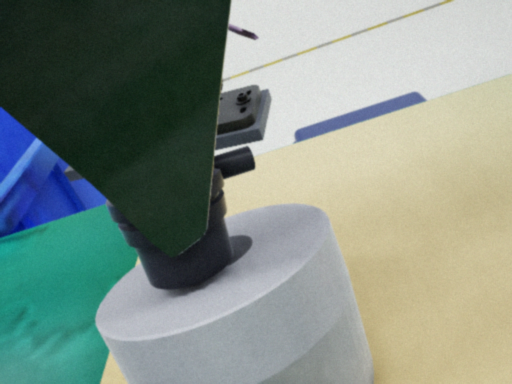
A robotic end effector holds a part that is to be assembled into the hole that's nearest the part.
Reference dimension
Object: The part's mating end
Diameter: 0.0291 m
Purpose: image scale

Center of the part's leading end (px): [191, 264]
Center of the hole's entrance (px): [212, 256]
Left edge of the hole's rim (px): [172, 275]
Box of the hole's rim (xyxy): [172, 235, 252, 280]
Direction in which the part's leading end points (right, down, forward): [0.25, 0.92, 0.30]
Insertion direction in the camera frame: [0.36, 0.90, 0.23]
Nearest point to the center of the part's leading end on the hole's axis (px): [208, 247]
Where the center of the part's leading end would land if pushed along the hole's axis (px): [195, 273]

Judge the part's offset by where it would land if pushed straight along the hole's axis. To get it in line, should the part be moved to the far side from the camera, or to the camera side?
To the far side from the camera, 8.1 mm.

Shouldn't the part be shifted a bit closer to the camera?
No

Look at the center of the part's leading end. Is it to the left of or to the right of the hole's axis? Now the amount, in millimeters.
7.5 mm left

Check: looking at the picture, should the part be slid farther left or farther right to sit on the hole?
Farther right

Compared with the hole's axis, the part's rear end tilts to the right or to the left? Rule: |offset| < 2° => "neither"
Right

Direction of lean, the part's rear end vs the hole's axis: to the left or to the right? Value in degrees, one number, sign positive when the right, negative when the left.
6

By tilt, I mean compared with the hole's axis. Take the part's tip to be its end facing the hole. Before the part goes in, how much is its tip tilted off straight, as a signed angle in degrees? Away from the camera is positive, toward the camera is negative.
+5°

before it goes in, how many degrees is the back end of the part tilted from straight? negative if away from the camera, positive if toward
+5°
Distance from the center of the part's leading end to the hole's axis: 11.1 mm
